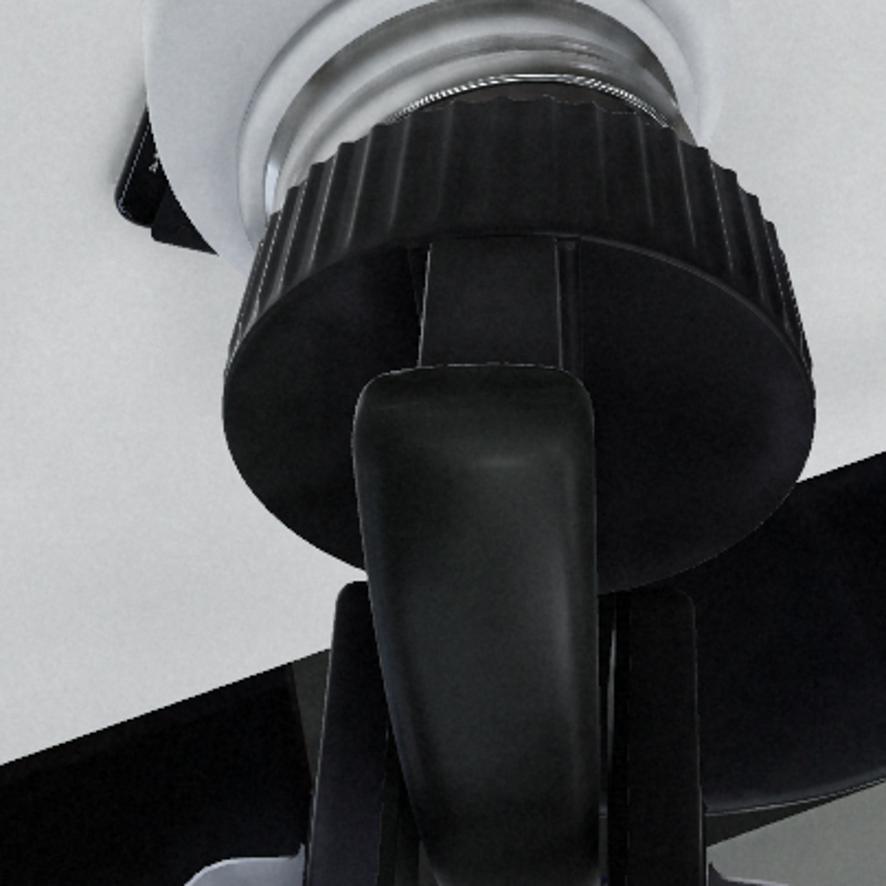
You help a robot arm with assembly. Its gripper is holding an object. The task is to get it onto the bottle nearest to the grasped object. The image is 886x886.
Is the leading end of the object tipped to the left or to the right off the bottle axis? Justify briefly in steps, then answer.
Leading end at (515, 314)
50 mm back along its center line: (509, 664)
If it were straight, that would be at (629, 655)
The difference has a component of 116.3 px to the left
At about 9.79 px/mm, that's 116.3 / 9.79 = 11.9 mm
Its tail end leans asin(11.9 / 50) = 14° that way, so its leading end points to the right
Answer: Right
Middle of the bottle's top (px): (497, 256)
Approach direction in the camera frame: [-0.18, -0.74, 0.64]
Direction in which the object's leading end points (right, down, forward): [0.06, -0.76, 0.65]
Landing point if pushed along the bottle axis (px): (495, 256)
